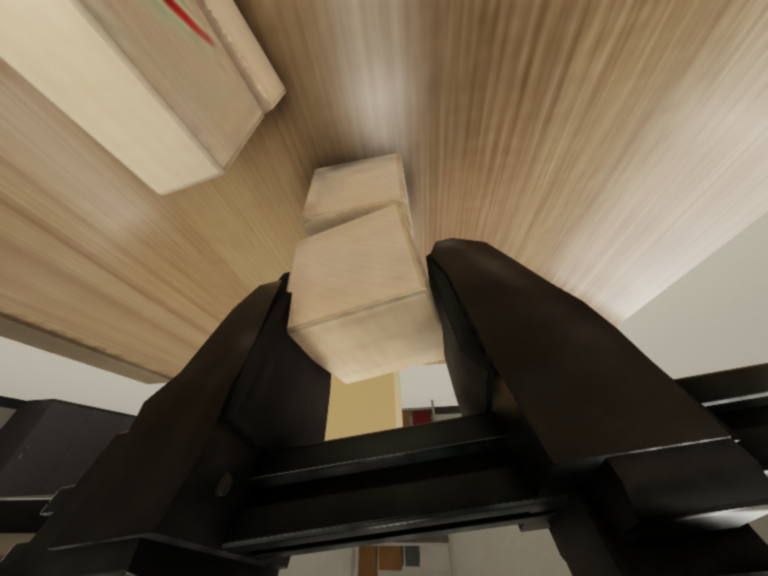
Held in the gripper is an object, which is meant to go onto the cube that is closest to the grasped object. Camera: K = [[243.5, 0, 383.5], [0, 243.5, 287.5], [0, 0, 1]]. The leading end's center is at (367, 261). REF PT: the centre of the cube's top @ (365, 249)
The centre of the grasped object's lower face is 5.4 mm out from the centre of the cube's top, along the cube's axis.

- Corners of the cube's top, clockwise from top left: (297, 221), (407, 198), (419, 271), (335, 284)
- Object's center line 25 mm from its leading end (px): (373, 329)
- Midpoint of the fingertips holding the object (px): (371, 293)
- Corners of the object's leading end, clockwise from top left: (294, 241), (400, 199), (427, 276), (345, 304)
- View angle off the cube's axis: 43.2°
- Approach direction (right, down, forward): [-0.02, -0.79, 0.61]
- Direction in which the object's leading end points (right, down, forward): [-0.10, -0.72, 0.68]
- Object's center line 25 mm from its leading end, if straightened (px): (365, 335)
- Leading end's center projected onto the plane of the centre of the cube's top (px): (368, 248)

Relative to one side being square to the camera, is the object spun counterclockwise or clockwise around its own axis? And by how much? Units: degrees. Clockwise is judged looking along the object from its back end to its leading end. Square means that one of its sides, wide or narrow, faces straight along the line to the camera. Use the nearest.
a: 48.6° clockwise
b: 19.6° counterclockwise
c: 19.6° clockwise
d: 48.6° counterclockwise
b

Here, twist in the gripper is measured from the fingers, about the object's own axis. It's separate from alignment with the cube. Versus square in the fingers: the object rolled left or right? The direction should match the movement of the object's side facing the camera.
Left

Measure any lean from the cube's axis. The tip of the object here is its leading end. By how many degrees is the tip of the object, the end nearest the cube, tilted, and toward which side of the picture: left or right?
4.3° to the left

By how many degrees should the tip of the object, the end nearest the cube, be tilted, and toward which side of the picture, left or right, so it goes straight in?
4.3° to the right

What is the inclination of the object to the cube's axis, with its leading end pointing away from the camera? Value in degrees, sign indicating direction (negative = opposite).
5.9

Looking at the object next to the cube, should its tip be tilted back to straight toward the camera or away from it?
Its tip should be tilted back toward the camera.

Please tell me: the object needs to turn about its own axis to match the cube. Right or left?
Right

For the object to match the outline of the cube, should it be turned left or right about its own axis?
Right
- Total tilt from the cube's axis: 7.3°
